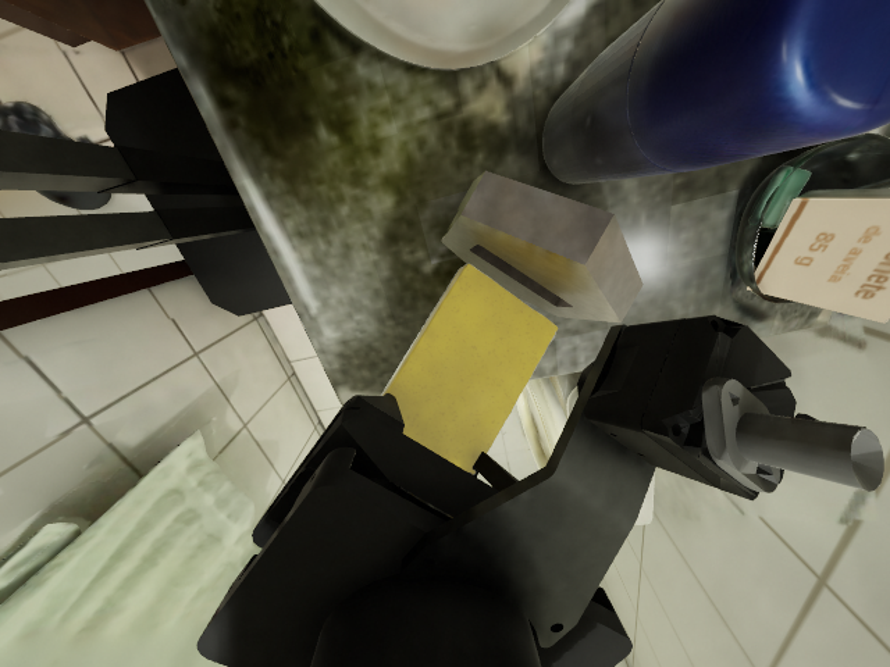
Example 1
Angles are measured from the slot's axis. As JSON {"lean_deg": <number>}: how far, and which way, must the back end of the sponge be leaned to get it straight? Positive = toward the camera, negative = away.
{"lean_deg": -6.1}
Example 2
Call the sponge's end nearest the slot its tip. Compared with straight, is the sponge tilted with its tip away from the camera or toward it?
It's tilted with its tip away from the camera.
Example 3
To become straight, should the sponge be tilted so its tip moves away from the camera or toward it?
It should be tilted so its tip moves toward the camera.
